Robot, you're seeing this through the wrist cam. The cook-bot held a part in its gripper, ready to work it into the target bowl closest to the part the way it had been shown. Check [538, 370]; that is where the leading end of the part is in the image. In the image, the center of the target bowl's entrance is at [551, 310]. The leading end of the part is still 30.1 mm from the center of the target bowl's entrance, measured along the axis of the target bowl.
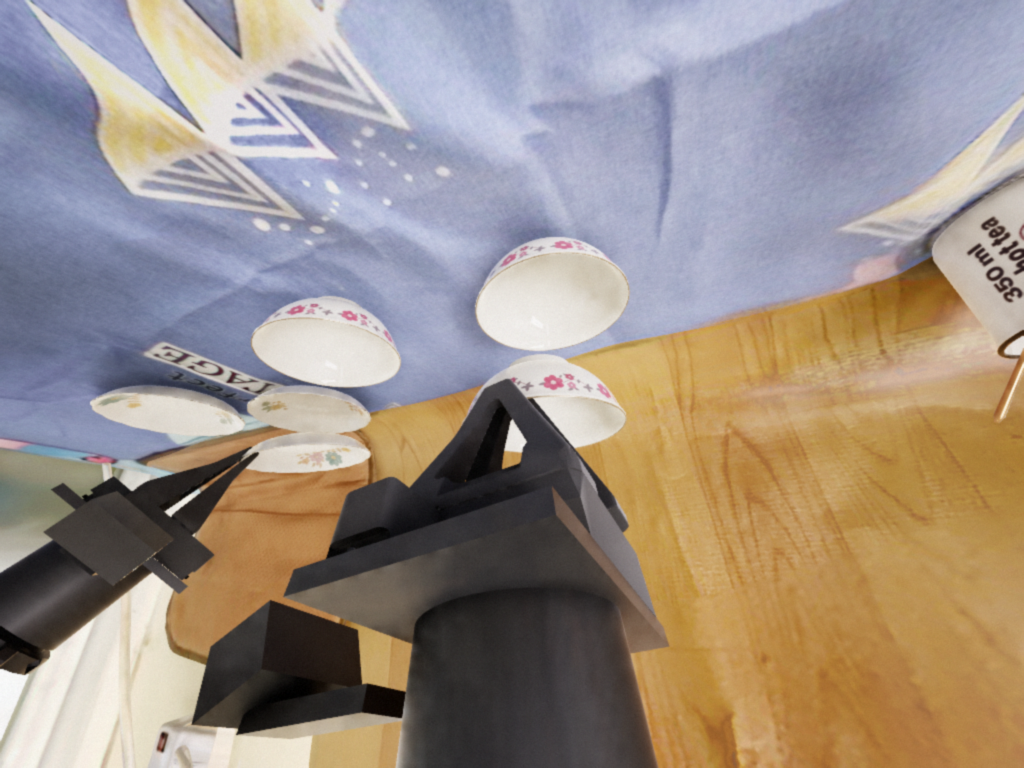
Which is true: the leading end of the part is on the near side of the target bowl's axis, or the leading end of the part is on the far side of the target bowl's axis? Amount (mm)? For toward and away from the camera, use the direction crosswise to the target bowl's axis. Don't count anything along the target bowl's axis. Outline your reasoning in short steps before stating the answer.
Leading end at [538, 370], target bowl at [551, 310]
Gap along the axis ≈ 30.1 mm
Pushed straight in, it lands at [533, 329]
Its miss has a component of 16.0 px to the far side
Scale that way ≈ 0.94 px/mm
Offset = 16.0 / 0.94 = 17.0 mm
Answer: Far side, 17.0 mm
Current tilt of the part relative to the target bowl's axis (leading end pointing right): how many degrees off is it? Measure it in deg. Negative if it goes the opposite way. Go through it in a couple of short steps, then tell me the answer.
Leading end at [538, 370]
20 mm back along its center line: [540, 400]
If it were straight, that would be at [541, 400]
The difference has a component of 1.2 px left
At about 1.72 px/mm, that's 1.2 / 1.72 = 0.7 mm
Its back end leans asin(0.7 / 20) = 2° that way, so its leading end points right
Answer: 2
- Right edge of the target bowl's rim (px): [626, 299]
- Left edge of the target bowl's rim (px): [479, 321]
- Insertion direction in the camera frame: [-0.07, -0.90, 0.44]
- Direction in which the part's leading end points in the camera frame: [-0.03, -0.89, 0.45]
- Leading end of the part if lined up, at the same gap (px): [557, 353]
